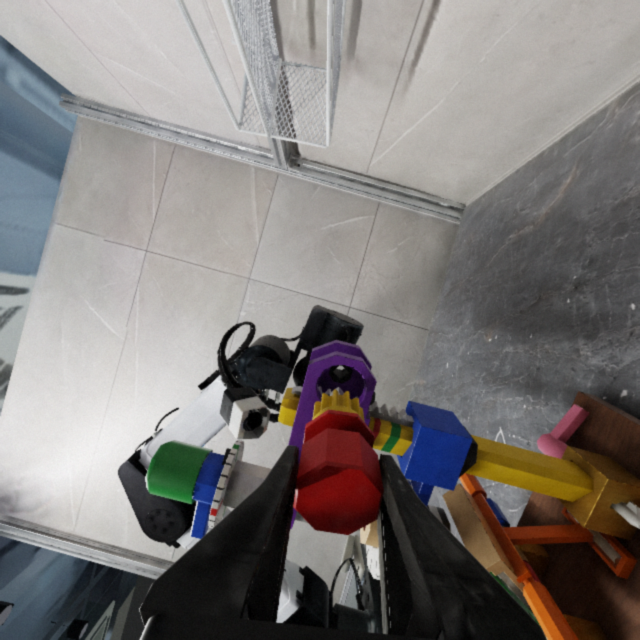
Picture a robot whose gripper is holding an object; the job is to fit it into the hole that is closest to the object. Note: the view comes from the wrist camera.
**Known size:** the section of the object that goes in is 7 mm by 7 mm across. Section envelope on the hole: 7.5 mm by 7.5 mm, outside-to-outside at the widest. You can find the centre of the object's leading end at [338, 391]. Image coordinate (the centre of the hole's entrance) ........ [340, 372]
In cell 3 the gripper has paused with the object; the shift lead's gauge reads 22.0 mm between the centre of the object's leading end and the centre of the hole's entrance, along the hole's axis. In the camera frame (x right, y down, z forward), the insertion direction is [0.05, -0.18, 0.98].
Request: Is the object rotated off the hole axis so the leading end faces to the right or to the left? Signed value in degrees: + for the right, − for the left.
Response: 0
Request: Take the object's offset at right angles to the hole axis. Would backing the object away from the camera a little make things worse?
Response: Yes
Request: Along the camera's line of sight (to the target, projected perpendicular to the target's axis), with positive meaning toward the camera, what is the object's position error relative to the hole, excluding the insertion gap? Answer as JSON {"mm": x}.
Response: {"mm": -4.3}
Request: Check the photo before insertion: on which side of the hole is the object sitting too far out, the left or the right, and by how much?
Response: The left, 1.9 mm
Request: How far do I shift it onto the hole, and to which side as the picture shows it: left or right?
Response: 1.9 mm to the right
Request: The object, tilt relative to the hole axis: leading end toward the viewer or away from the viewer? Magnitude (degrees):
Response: toward, 6 degrees
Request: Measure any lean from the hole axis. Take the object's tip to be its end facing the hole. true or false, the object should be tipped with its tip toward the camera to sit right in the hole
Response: false
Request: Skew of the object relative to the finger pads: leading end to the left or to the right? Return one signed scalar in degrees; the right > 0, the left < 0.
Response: 0
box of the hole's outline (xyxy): [332, 364, 348, 380]
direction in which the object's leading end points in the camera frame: [0.05, -0.28, 0.96]
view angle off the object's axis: 28 degrees
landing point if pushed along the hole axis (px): [338, 378]
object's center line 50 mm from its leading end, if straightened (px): [338, 433]
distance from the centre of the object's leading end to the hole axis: 4.7 mm
